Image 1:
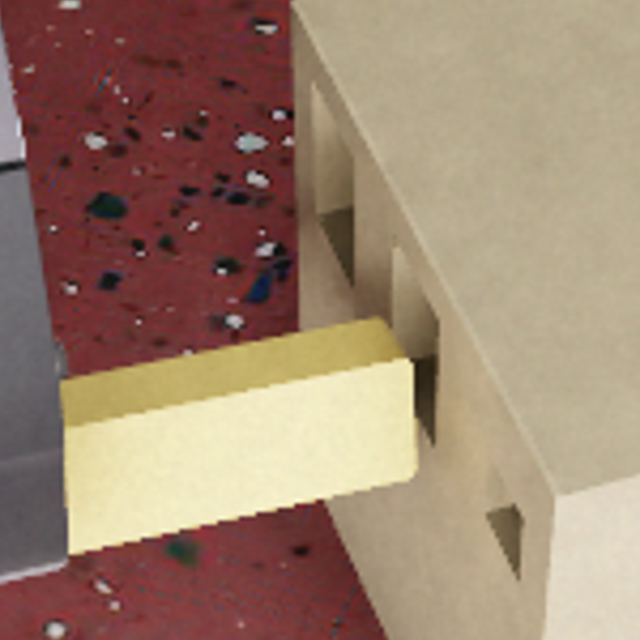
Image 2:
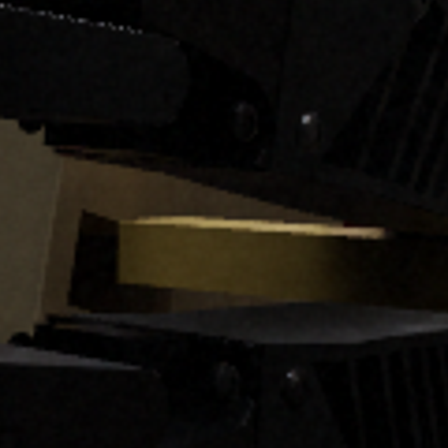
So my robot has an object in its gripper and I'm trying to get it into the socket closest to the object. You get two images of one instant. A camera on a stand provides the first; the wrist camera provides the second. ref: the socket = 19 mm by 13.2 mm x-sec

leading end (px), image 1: (400, 396)
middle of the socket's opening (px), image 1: (414, 343)
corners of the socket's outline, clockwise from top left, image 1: (392, 232), (439, 321), (435, 452), (391, 364)
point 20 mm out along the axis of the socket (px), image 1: (224, 391)
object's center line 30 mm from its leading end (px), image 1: (109, 458)
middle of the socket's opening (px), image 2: (117, 270)
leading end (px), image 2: (149, 248)
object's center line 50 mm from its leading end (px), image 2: (431, 270)
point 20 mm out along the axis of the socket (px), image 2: (222, 276)
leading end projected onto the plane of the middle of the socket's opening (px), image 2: (134, 248)
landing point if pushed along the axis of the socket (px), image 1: (426, 390)

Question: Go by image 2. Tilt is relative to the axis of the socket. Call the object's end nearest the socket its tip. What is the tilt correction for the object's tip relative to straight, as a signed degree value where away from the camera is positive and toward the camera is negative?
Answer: -2.4°

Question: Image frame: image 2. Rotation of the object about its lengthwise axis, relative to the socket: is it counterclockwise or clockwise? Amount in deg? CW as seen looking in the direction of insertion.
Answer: counterclockwise, 13.8°

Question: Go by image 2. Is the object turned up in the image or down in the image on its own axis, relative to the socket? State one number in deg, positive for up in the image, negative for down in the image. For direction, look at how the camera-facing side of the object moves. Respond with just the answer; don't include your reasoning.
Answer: -13.8

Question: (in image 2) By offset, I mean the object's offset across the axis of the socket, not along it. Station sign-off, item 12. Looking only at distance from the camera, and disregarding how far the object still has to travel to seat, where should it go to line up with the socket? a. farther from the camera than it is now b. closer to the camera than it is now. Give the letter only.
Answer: b

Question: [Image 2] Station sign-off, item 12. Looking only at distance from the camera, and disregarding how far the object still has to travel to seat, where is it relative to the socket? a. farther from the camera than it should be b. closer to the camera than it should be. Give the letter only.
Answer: a
